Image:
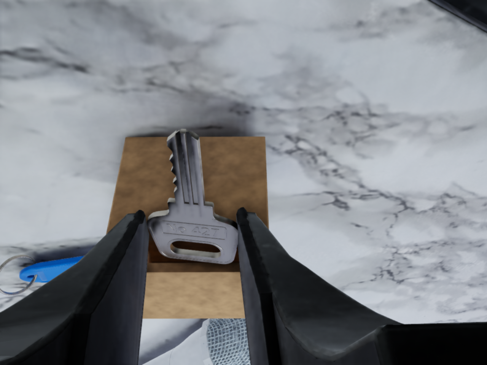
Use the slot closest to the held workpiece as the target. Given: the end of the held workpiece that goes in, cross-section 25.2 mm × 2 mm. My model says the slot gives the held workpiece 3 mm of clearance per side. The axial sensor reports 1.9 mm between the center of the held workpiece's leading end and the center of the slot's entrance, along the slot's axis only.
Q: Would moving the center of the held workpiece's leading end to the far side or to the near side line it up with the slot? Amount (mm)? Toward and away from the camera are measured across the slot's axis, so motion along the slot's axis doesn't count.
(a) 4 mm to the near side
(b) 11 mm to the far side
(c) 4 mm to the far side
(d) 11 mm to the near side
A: c
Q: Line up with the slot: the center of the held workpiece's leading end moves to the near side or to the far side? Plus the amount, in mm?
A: Far side, 4 mm
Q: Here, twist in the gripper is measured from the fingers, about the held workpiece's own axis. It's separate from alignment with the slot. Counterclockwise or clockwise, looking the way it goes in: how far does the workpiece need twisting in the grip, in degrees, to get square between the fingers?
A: counterclockwise, 11.1 degrees
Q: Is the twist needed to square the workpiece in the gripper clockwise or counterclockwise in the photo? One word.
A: counterclockwise
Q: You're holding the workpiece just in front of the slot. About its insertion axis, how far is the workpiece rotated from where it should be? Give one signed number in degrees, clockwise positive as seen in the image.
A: +7.8°
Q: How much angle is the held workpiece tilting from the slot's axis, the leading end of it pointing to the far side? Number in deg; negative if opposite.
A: -1.4
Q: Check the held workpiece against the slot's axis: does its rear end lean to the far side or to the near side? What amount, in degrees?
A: Far side, 1.4 degrees
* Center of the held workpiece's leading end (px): (197, 258)
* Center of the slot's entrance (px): (195, 251)
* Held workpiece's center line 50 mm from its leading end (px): (182, 135)
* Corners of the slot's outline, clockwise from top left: (145, 240), (246, 240), (246, 262), (142, 262)
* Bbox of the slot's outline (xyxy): [142, 240, 246, 262]
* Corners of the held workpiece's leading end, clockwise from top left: (163, 252), (232, 259), (231, 265), (162, 257)
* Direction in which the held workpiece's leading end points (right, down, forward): [0.00, 0.67, 0.75]
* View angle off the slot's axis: 33.3 degrees
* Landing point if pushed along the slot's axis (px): (197, 262)
